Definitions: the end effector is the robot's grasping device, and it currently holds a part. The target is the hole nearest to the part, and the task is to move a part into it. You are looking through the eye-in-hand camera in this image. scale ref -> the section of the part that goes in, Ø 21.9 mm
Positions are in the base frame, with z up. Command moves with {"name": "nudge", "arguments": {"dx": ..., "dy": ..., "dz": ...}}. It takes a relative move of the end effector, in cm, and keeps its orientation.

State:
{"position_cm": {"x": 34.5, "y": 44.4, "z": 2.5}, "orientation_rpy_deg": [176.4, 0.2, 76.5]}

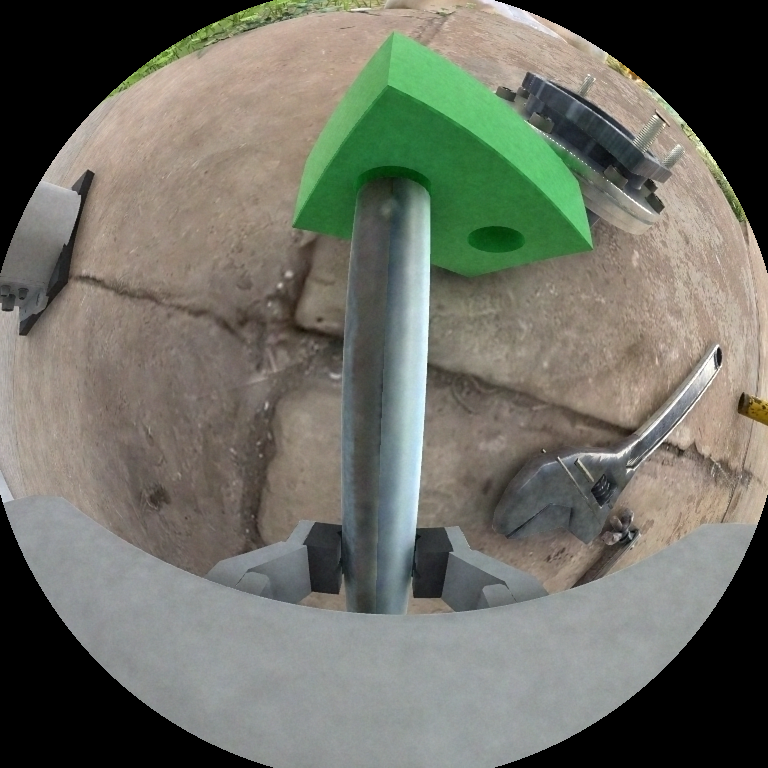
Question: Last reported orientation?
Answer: [176.4, 0.2, 76.5]
